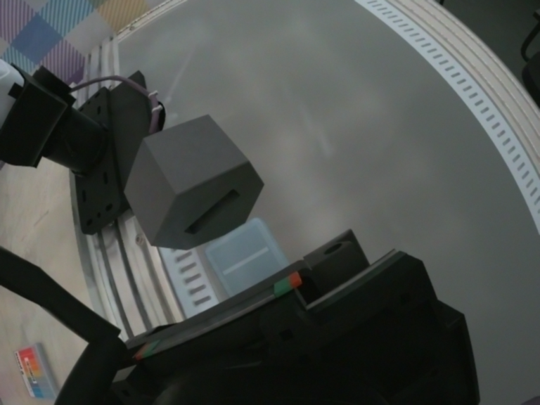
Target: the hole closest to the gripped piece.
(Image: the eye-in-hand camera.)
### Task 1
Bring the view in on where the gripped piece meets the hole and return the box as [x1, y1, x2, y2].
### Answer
[140, 150, 290, 300]
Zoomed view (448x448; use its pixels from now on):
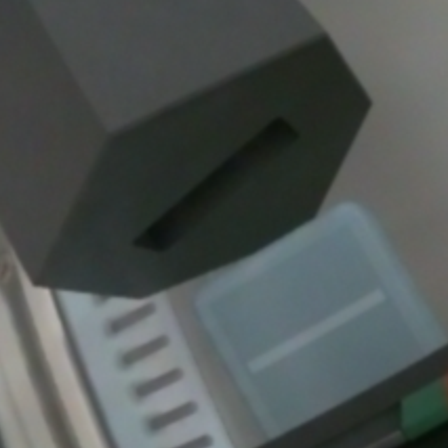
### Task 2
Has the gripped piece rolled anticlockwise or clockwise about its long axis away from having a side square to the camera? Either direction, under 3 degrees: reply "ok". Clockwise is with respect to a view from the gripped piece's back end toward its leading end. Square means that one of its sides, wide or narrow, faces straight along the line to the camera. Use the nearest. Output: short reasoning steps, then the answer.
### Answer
Across its leading end, its midline runs from [197, 292] to [356, 199]
Square to the camera, that would run from [192, 292] to [356, 202]
So it's rolled about 11° anticlockwise
So: Anticlockwise
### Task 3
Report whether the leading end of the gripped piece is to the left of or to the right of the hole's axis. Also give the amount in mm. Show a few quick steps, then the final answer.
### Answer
Leading end at [274, 247], hole at [216, 188]
Gap along the axis ≈ 17.0 mm
Pushed straight in, it lands at [226, 181]
Its miss has a component of 12.1 px to the right
Scale that way ≈ 5.0 px/mm
Offset = 12.1 / 5.0 = 2.4 mm
So: Right, 2.4 mm
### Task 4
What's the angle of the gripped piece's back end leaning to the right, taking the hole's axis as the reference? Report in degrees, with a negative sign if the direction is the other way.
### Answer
-8
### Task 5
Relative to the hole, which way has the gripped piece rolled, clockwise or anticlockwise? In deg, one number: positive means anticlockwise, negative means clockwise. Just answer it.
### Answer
-1
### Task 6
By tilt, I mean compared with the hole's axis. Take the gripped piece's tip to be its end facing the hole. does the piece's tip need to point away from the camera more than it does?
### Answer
yes
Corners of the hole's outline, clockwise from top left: [128, 244], [279, 115], [301, 135], [163, 253]
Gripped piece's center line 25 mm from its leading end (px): [340, 361]
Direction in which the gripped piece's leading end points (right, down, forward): [-0.50, -0.85, 0.18]
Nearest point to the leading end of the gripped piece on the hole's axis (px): [265, 254]
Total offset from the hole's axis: 2.4 mm
